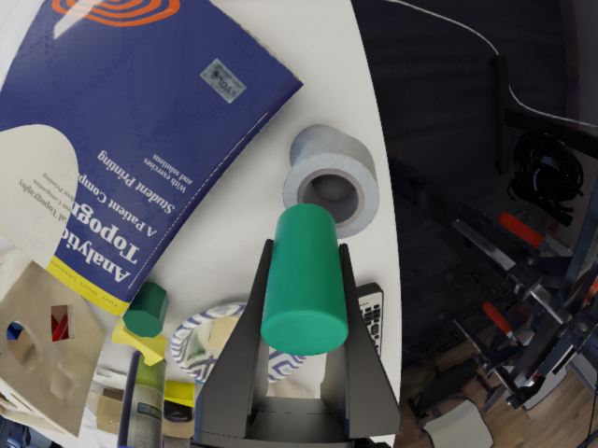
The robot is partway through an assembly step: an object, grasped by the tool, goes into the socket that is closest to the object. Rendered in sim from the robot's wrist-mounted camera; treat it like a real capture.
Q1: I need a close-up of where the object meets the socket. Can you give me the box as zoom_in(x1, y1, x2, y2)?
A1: zoom_in(160, 140, 410, 390)
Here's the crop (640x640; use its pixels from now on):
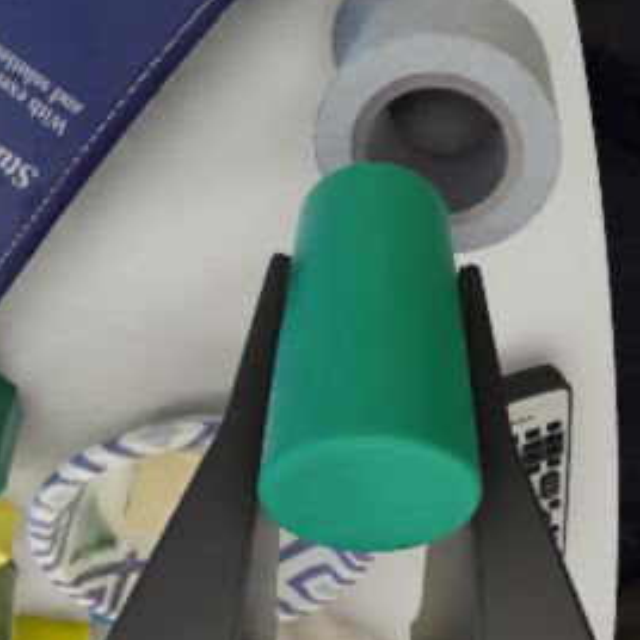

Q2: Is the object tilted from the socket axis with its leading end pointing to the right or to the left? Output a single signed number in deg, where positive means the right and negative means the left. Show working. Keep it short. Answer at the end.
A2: Leading end at (373, 225)
50 mm back along its center line: (371, 436)
If it were straight, that would be at (313, 426)
The difference has a component of 58.9 px to the right
At about 7.25 px/mm, that's 58.9 / 7.25 = 8.1 mm
Its back end leans asin(8.1 / 50) = 9° that way, so its leading end points to the left
So: -9

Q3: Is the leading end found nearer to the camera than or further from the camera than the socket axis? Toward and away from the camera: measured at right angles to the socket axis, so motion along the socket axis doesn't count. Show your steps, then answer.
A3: Leading end at (373, 225), socket at (436, 154)
Gap along the axis ≈ 22.2 mm
Pushed straight in, it lands at (390, 168)
Its miss has a component of 24.7 px further from the camera
Scale that way ≈ 4.03 px/mm
Offset = 24.7 / 4.03 = 6.1 mm
So: further

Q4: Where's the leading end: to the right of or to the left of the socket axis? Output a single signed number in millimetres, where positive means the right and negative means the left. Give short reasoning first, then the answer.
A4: Leading end at (373, 225), socket at (436, 154)
Gap along the axis ≈ 22.2 mm
Pushed straight in, it lands at (390, 168)
Its miss has a component of 41.4 px to the left
Scale that way ≈ 4.63 px/mm
Offset = 41.4 / 4.63 = 8.9 mm
So: -8.9

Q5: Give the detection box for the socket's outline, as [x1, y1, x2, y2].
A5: [365, 87, 508, 214]

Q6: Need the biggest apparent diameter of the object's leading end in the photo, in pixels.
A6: 151 px

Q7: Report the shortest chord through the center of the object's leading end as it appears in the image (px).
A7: 122 px

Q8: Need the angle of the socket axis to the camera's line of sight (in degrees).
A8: 29°

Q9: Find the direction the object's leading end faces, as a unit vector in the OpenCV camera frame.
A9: [0.02, -0.57, 0.82]
